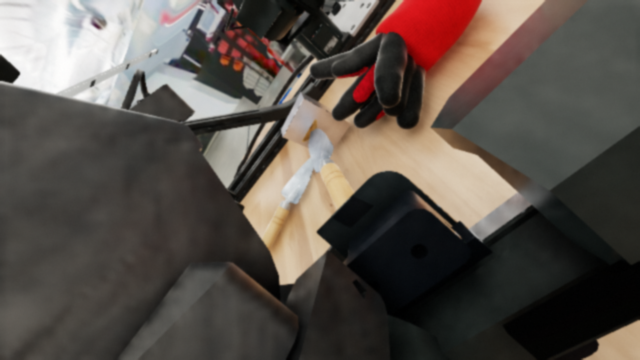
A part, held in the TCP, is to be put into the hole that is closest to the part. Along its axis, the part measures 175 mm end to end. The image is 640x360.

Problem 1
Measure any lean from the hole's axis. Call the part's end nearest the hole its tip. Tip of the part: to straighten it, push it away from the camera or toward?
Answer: Toward
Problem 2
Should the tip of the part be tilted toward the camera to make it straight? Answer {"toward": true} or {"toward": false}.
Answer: {"toward": true}
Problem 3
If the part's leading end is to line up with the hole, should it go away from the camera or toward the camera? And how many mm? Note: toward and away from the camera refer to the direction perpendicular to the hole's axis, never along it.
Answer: 2 mm away
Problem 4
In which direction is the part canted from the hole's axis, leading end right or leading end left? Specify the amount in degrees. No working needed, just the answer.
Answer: 3° left
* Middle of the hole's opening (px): [311, 132]
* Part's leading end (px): [311, 131]
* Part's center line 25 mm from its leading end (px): [316, 141]
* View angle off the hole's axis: 29°
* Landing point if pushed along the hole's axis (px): [310, 131]
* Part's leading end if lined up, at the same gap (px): [311, 132]
